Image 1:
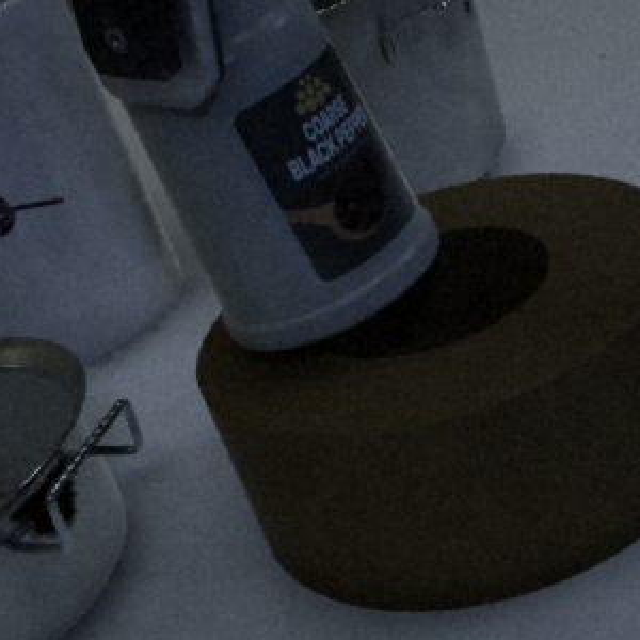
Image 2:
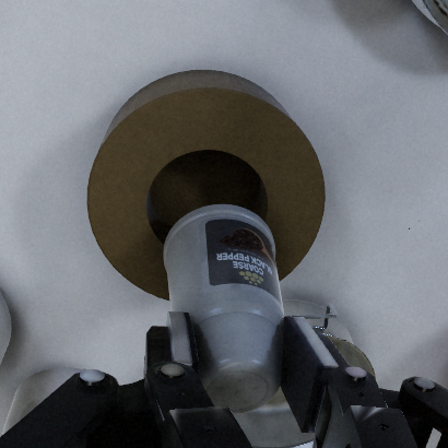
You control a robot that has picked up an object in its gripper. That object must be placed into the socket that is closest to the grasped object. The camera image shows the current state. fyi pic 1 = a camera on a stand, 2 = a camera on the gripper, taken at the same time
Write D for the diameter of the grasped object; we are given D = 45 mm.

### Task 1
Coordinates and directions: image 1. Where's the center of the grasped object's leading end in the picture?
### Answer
[335, 287]

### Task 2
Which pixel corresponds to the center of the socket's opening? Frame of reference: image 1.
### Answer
[426, 289]

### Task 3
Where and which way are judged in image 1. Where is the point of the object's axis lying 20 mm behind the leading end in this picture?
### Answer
[290, 198]

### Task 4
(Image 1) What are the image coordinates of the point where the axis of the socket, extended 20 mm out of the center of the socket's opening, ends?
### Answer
[396, 196]

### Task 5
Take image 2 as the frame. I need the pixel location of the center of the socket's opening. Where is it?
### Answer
[207, 207]

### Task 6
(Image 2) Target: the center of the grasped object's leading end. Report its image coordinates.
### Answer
[218, 249]

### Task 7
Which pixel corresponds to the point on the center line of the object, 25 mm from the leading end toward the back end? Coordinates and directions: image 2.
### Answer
[224, 290]

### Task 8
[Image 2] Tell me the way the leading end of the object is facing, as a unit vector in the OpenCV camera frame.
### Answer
[0.05, -0.63, 0.78]

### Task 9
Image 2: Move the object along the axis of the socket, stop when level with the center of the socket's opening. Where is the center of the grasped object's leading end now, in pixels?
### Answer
[218, 243]

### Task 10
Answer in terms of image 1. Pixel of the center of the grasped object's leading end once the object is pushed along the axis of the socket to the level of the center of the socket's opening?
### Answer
[343, 309]

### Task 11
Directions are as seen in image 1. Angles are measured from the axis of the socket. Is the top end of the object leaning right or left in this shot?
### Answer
Left.

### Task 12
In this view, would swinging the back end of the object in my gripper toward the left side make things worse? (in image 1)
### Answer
Yes

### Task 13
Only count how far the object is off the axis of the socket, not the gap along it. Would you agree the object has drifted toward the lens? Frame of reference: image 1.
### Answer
No

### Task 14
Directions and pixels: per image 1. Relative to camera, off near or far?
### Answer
Far

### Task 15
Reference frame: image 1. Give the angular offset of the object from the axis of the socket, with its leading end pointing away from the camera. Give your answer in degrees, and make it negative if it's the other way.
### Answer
-2

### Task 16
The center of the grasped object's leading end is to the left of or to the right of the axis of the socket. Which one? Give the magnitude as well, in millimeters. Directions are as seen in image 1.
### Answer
16.6 mm left

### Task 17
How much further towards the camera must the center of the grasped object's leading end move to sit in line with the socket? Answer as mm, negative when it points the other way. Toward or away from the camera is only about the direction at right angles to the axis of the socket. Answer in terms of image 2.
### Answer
16.9

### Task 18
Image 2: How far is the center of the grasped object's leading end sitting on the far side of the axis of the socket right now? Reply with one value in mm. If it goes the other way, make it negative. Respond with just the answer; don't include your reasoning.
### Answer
16.9

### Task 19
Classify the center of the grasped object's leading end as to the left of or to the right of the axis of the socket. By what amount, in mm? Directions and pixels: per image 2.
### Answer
2.3 mm right

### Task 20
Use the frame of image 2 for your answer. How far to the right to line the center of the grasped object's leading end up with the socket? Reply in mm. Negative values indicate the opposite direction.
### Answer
-2.3

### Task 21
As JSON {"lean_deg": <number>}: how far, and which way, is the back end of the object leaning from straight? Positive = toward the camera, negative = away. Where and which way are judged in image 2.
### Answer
{"lean_deg": -7}

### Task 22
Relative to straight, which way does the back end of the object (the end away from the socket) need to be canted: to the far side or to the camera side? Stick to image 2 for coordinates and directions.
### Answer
Camera side
